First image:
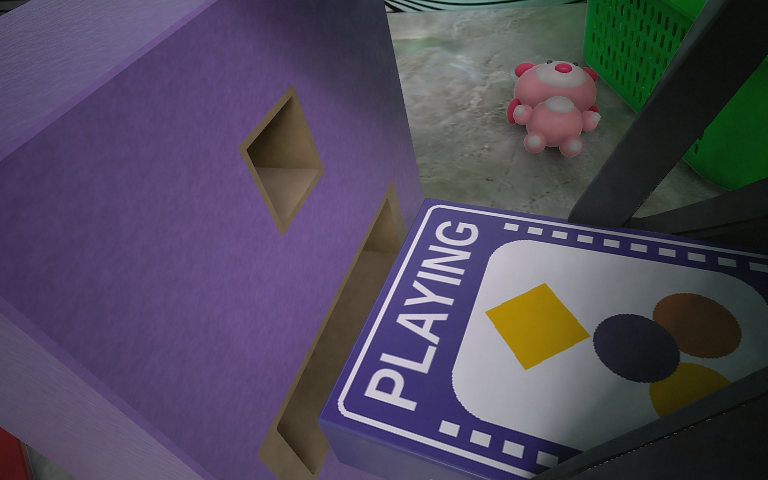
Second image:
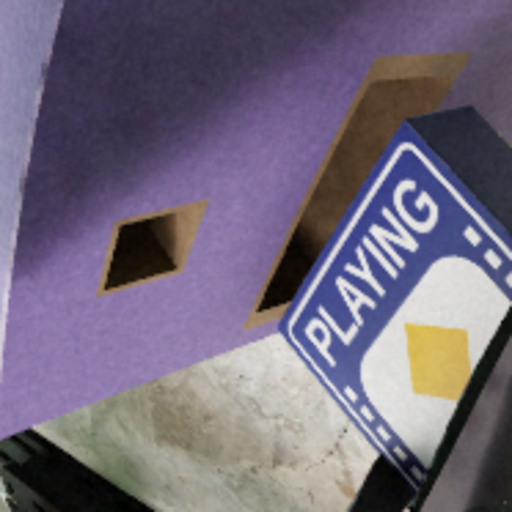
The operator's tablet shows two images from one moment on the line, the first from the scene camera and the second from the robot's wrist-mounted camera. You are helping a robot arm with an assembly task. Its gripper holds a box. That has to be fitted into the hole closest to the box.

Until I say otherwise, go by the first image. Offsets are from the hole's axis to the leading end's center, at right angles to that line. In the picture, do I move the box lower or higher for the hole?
Move it lower in the picture.

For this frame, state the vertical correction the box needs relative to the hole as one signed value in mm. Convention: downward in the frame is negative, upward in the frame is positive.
-2.4 mm

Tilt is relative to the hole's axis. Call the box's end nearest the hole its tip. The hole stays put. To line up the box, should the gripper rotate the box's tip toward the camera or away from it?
Rotate the tip 2° away from the camera.

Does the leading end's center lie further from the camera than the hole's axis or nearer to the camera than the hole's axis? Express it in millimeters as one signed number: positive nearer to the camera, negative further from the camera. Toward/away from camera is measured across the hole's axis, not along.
+0.7

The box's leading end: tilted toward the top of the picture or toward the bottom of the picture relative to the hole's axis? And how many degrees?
5 deg up

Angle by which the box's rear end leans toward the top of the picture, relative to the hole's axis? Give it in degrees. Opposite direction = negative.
-5

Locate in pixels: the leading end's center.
(385, 315)

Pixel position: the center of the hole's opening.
(354, 321)

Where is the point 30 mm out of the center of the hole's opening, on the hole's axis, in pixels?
(484, 342)

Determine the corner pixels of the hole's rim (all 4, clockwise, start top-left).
(387, 197), (403, 255), (313, 476), (275, 429)

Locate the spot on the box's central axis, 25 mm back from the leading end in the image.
(496, 343)

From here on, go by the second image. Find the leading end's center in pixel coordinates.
(364, 221)

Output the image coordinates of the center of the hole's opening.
(346, 200)

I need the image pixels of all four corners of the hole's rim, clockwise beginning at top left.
(370, 81), (452, 75), (329, 288), (255, 313)

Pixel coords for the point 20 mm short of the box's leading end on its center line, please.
(428, 296)

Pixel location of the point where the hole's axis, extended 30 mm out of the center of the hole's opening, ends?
(437, 307)

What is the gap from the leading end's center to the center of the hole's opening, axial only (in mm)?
7.6

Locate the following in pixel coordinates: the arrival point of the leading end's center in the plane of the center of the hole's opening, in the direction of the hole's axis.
(342, 195)

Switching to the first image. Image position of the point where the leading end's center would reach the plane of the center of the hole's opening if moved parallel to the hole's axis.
(355, 310)
